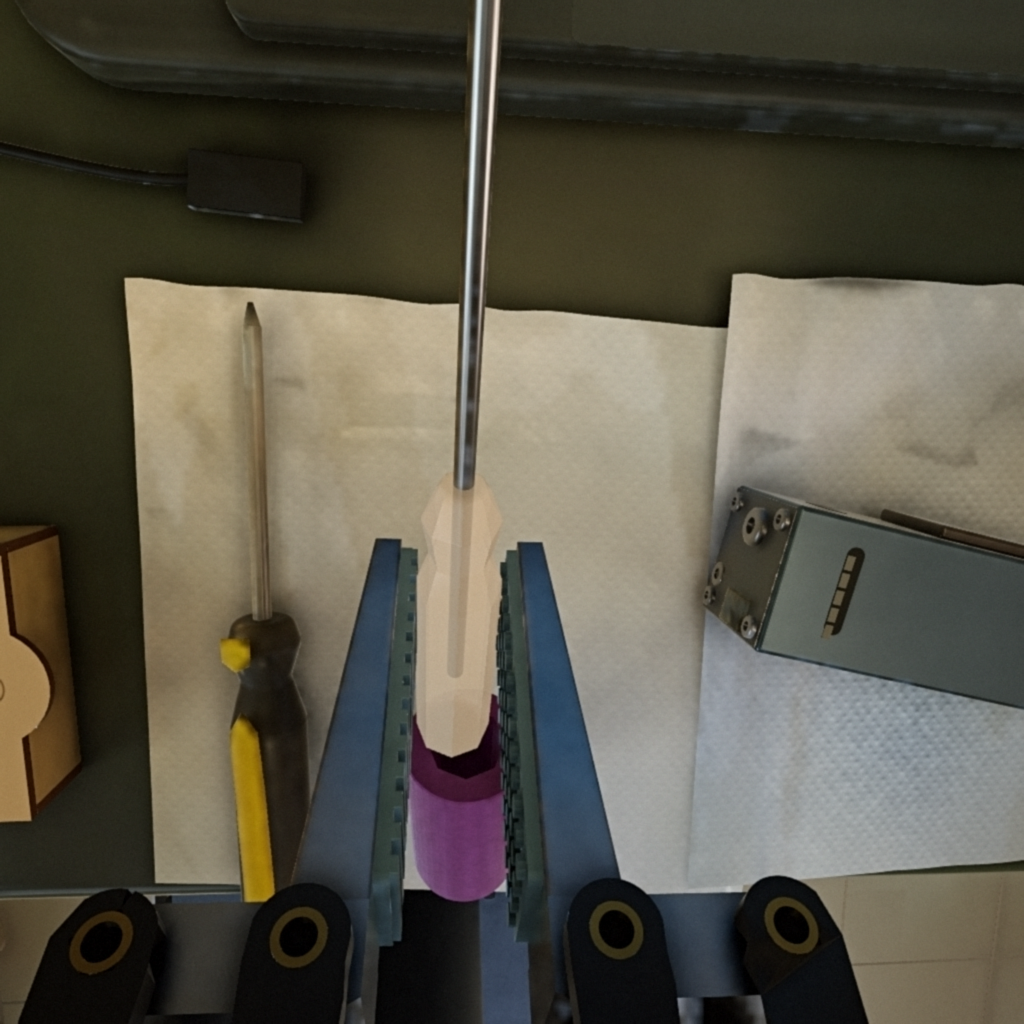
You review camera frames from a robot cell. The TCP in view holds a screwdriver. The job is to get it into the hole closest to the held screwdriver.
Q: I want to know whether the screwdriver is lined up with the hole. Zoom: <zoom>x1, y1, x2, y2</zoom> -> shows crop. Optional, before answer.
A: <zoom>330, 560, 600, 830</zoom>
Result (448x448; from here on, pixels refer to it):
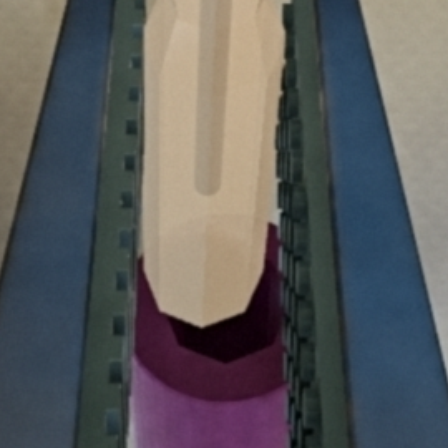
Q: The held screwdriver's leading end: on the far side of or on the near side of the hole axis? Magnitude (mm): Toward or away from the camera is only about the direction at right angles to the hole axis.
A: Near side, 0.4 mm
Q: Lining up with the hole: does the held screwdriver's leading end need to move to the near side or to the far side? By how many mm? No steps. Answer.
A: Far side, 0.4 mm
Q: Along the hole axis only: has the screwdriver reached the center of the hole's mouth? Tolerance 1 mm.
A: No
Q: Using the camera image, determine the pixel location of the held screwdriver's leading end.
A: (203, 278)
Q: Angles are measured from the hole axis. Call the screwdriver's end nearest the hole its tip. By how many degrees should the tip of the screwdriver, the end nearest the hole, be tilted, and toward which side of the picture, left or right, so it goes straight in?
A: 2° to the right
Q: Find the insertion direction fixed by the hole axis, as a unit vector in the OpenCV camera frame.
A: [-0.05, 0.72, 0.69]
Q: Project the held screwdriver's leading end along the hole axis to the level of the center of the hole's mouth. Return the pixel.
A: (203, 305)
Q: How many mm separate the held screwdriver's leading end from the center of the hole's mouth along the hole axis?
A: 7.4 mm
